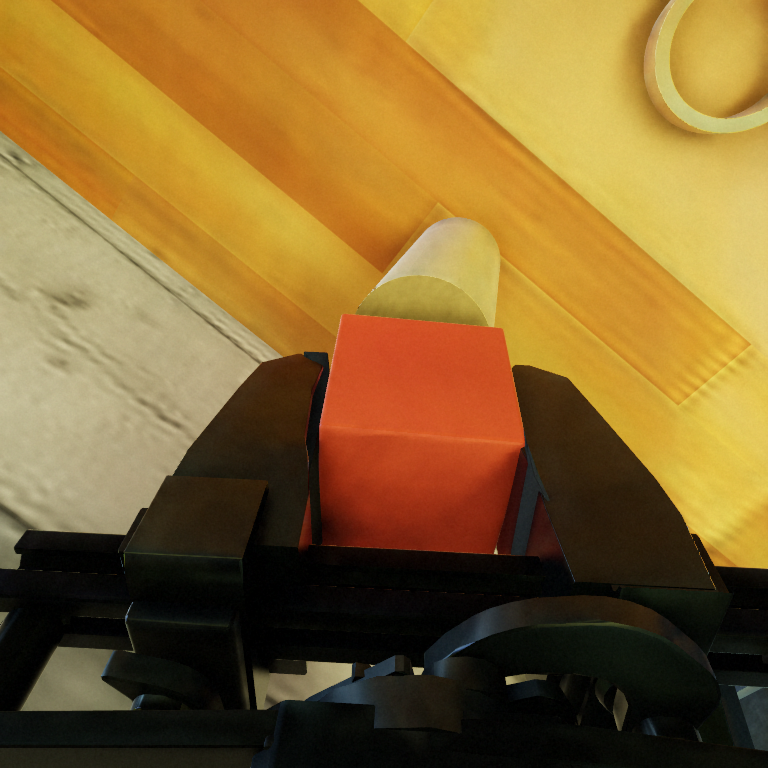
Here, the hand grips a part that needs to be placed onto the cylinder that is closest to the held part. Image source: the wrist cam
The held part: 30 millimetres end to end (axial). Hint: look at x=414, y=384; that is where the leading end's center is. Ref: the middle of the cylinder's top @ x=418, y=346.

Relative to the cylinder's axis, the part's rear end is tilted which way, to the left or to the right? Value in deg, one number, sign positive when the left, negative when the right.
-13

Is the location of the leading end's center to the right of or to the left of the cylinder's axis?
Right

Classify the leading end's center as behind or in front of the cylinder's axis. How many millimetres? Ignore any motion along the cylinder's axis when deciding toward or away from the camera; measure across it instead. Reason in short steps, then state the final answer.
Leading end at x=414, y=384, cylinder at x=418, y=346
Gap along the axis ≈ 8.0 mm
Pushed straight on, it lands at x=419, y=369
Its miss has a component of 21.2 px away from the viewer
Scale that way ≈ 4.58 px/mm
Offset = 21.2 / 4.58 = 4.6 mm
=> Behind, 4.6 mm

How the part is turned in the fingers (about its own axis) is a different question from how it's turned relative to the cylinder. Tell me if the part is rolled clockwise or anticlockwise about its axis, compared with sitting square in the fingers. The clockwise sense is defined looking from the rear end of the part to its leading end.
Clockwise

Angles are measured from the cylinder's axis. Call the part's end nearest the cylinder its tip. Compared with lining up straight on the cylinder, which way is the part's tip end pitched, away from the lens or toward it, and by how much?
Toward the lens, 11°

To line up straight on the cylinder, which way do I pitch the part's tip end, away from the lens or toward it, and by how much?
Away from the lens, 11°

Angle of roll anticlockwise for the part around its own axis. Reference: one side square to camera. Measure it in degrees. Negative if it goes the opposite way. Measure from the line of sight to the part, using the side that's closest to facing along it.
-6
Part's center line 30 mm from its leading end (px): x=412, y=502
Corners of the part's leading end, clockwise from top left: x=341, y=311, x=504, y=326, x=476, y=447, x=336, y=434
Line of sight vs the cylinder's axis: 20°
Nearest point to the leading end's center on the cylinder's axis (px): x=412, y=359
